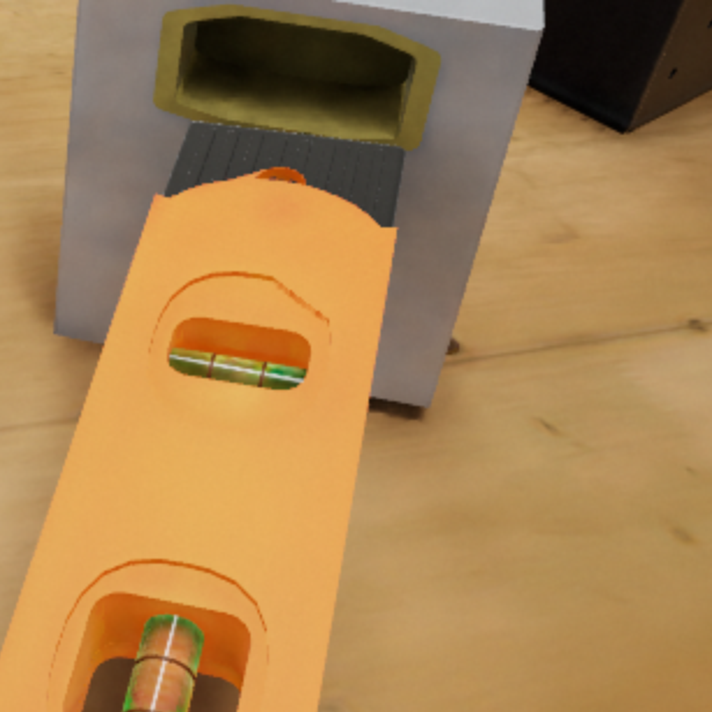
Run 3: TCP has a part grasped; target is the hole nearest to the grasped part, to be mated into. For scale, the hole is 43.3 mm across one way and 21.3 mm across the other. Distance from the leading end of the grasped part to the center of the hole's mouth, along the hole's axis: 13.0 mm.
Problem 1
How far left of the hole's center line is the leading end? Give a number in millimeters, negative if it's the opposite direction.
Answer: -4
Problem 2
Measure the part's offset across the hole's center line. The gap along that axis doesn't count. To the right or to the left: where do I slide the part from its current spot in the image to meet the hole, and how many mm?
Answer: To the left, 4 mm
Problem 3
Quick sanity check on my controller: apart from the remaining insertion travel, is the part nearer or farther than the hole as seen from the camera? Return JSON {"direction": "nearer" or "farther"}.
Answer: {"direction": "farther"}
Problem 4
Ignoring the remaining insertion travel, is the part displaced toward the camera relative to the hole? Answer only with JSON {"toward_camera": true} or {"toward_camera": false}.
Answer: {"toward_camera": false}
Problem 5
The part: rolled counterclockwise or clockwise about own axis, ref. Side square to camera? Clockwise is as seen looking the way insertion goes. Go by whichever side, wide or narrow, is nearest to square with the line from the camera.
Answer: counterclockwise
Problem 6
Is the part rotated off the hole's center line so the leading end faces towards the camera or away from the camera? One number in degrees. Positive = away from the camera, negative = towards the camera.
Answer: -9
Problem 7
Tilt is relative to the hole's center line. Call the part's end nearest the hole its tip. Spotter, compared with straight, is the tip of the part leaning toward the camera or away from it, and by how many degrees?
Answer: Toward the camera, 9°
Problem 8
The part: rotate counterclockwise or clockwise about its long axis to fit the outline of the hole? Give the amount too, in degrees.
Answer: 3 degrees clockwise
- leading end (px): (294, 148)
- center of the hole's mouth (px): (292, 78)
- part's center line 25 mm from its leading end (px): (272, 237)
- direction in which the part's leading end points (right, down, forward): [0.28, -0.73, 0.62]
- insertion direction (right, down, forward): [0.27, -0.62, 0.74]
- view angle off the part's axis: 38 degrees
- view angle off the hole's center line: 26 degrees
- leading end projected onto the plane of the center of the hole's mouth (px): (302, 116)
